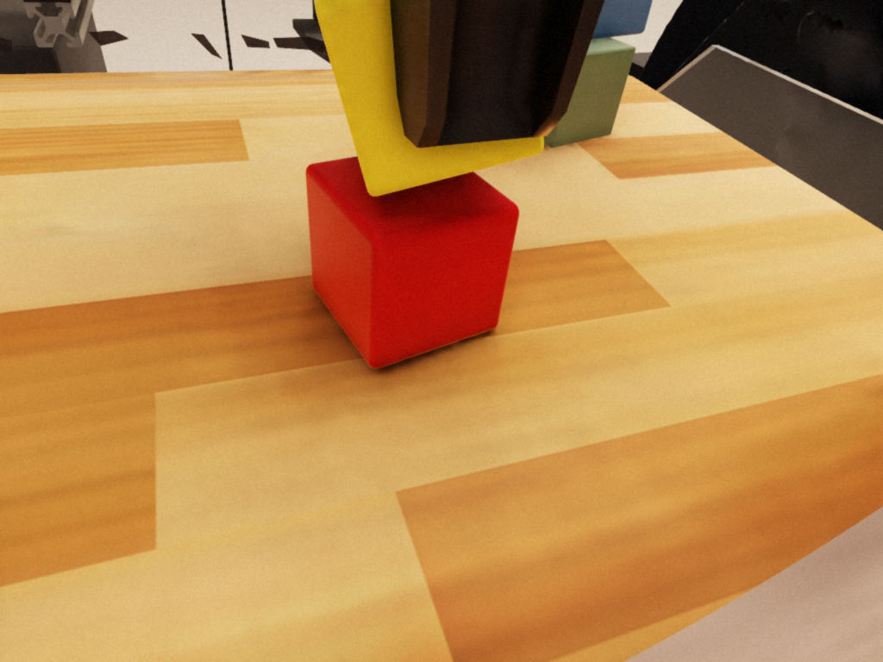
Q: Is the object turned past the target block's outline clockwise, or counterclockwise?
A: clockwise
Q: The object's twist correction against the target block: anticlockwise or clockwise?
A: The twist correction is anticlockwise.
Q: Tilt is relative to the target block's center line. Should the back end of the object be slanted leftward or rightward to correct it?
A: It should be slanted rightward.
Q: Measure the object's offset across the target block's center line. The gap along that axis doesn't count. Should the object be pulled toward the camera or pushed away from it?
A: pulled
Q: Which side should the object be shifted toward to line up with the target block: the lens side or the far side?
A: the lens side
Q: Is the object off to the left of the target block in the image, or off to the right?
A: It's off to the right.
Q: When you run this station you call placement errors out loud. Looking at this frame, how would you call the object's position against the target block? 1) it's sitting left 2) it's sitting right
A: 2
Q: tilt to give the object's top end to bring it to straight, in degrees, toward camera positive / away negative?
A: -3°
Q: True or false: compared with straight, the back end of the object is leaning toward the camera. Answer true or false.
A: true
